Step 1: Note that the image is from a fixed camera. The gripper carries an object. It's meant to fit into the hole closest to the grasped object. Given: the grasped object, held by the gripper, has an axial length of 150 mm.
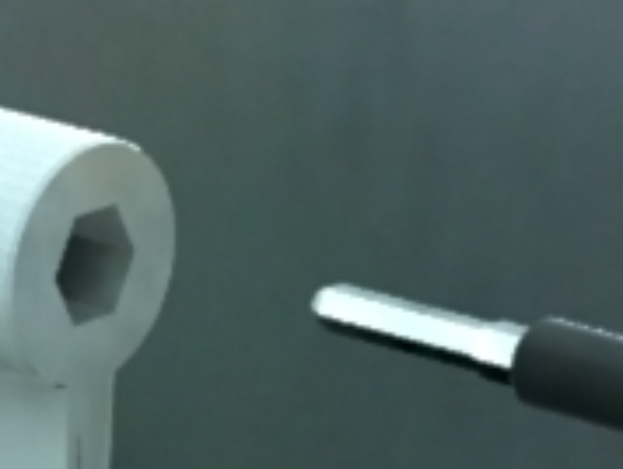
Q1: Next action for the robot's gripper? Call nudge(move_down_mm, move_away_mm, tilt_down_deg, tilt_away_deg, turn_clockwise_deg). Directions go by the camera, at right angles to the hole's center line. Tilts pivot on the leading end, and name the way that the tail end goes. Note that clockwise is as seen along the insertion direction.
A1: nudge(1.8, 0.0, 0, 0, 0)
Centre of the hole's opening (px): (94, 265)
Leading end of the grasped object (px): (322, 304)
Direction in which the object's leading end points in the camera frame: [-0.77, -0.21, 0.60]
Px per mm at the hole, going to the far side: 7.6
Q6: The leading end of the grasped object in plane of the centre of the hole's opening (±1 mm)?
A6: No
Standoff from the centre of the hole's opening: 23 mm
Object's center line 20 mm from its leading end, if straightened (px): (528, 360)
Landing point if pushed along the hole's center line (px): (100, 243)
